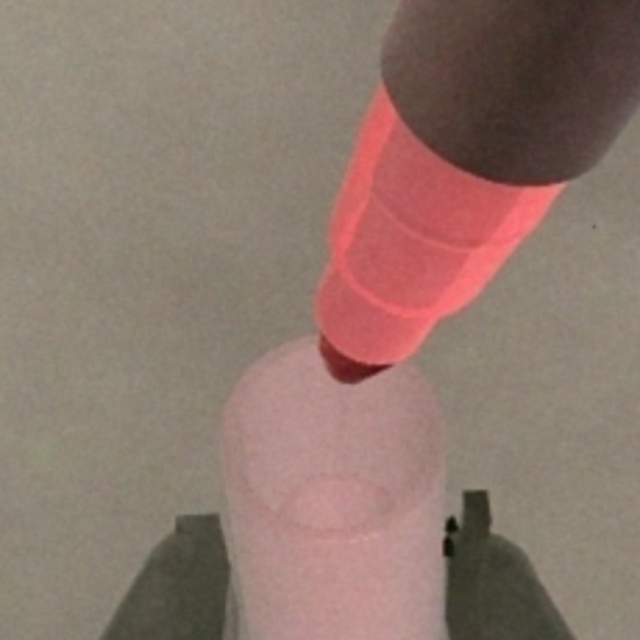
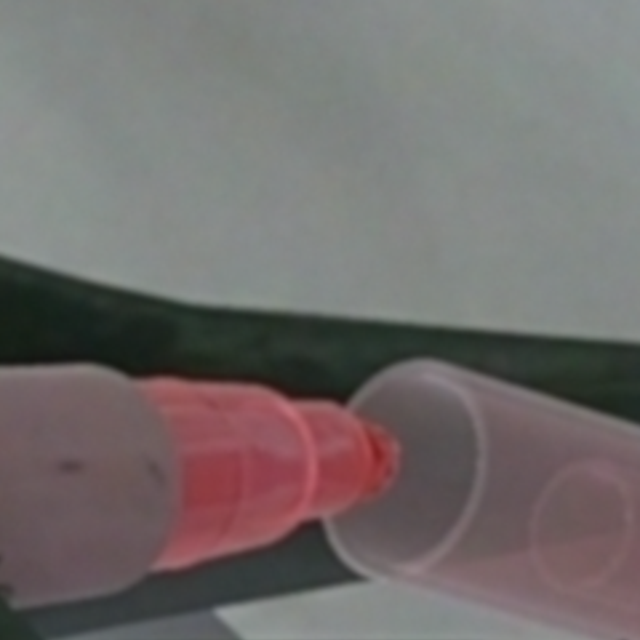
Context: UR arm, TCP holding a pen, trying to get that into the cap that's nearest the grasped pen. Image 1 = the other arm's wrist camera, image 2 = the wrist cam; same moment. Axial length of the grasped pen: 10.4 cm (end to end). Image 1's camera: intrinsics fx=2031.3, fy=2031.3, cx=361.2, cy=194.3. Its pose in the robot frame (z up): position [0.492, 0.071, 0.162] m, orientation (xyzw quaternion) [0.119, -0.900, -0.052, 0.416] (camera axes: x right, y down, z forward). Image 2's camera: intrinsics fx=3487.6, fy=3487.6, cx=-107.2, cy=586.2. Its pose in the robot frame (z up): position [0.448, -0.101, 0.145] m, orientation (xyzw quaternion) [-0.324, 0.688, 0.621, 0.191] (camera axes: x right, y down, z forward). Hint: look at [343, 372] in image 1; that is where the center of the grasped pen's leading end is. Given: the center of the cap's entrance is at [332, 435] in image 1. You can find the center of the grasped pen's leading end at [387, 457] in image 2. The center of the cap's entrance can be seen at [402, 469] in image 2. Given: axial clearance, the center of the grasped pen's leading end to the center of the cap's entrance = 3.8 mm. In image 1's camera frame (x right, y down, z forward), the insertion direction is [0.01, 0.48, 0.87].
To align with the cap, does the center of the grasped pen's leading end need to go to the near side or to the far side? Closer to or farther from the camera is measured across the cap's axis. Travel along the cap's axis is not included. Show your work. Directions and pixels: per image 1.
Image 1: leading end at [343, 372], cap at [332, 435]
Image 2: leading end at [387, 457], cap at [402, 469]
Let g be the gap along the axis, d the offset away from image 1's camera, and s the offset to the right in image 1
s ≈ 0.8 mm
In image 1 it looks 3.3 mm out along the axis: 0.38 g + 0.93 d - 0.01 s = 3.3
In image 2 it looks 1.0 mm out along the axis: 0.69 g - 0.62 d - 0.37 s = 1.0
Solving: g = 3.7 mm, d = 2.0 mm
Answer: near side

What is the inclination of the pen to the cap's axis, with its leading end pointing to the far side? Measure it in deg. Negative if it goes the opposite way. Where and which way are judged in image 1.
-5

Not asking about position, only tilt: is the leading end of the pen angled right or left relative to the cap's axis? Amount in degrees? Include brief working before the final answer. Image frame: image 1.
Leading end at [343, 372]
30 mm back along its center line: [536, 34]
If it were straight, that would be at [327, 75]
The difference has a component of 213.7 px right
At about 23.89 px/mm, that's 213.7 / 23.89 = 8.9 mm
Its tail end leans asin(8.9 / 30) = 17° that way, so its leading end points left
Answer: left, 17°
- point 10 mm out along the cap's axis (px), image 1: [327, 360]
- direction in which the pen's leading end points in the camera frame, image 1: [-0.28, 0.55, 0.79]
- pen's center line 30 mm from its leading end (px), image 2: [45, 491]
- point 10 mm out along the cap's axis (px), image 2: [279, 431]
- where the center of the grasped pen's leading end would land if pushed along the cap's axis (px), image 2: [432, 472]
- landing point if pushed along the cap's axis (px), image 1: [344, 399]

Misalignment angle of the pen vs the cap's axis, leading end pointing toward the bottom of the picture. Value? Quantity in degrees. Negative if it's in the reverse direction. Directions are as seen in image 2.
-12

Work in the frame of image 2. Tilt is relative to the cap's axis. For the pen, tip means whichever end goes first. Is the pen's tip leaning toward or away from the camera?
It's leaning away from the camera.

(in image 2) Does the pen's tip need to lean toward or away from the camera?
It needs to lean toward the camera.
